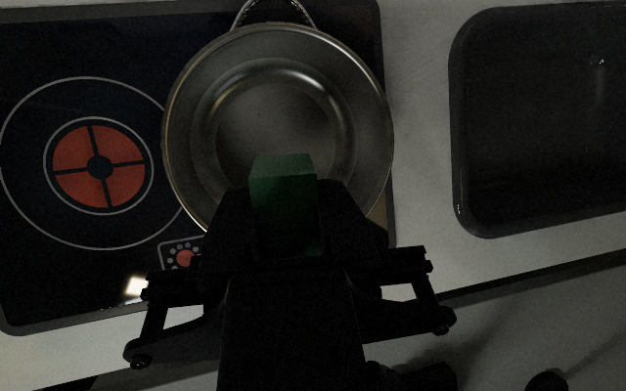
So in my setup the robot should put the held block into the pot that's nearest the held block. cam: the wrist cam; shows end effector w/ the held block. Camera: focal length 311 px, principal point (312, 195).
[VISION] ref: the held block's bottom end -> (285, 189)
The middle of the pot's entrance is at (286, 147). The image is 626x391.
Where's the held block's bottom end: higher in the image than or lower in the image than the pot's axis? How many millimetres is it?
20.9 mm lower
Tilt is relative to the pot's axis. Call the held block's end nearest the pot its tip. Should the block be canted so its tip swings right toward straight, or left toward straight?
Left
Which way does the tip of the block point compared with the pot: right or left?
Right
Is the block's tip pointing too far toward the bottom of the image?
No
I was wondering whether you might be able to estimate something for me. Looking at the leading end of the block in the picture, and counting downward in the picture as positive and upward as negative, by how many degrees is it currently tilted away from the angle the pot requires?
-9°
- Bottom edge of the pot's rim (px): (288, 253)
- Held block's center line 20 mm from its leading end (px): (285, 203)
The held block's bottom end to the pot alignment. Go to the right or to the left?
Right
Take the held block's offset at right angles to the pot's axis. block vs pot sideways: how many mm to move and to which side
1.5 mm, right
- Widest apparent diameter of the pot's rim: 226 px
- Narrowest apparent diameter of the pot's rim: 220 px
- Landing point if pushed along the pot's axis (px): (284, 187)
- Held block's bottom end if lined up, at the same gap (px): (288, 148)
